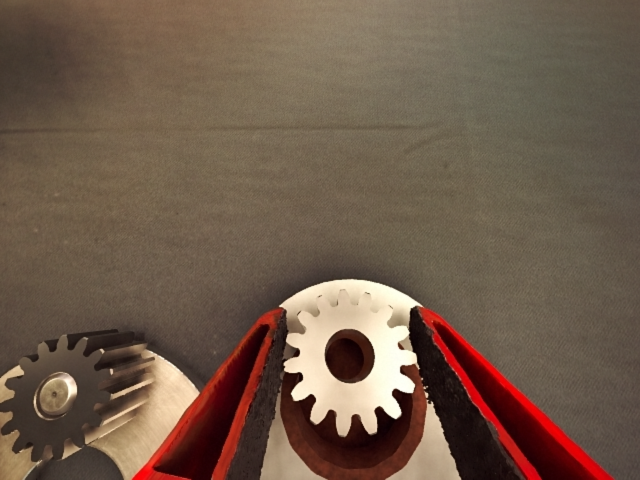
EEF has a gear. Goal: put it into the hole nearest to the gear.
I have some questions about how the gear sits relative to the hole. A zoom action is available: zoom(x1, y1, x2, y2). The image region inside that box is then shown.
zoom(190, 120, 550, 480)
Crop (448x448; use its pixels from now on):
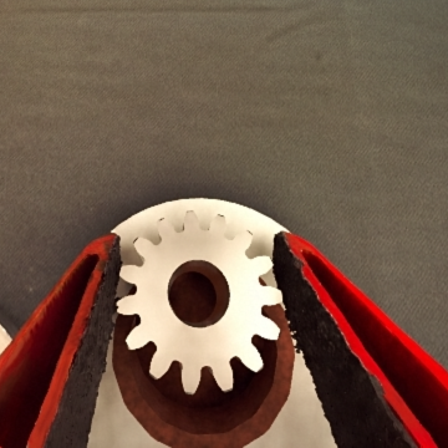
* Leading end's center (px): [192, 296]
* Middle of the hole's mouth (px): [202, 347]
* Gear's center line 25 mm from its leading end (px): [198, 292]
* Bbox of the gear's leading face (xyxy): [127, 231, 259, 375]
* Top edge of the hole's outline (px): [200, 269]
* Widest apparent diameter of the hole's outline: 166 px
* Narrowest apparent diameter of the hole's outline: 147 px
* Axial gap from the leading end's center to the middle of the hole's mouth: 5.5 mm
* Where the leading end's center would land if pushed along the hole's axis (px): [191, 293]
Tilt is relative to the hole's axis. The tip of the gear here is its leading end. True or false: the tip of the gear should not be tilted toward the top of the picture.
False
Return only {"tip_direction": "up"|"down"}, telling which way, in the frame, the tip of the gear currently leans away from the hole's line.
{"tip_direction": "down"}
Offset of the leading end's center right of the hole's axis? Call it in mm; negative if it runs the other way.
-3.1
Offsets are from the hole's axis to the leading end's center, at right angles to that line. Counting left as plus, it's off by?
3.1 mm
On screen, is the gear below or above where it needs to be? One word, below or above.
above
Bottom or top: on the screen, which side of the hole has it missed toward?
top
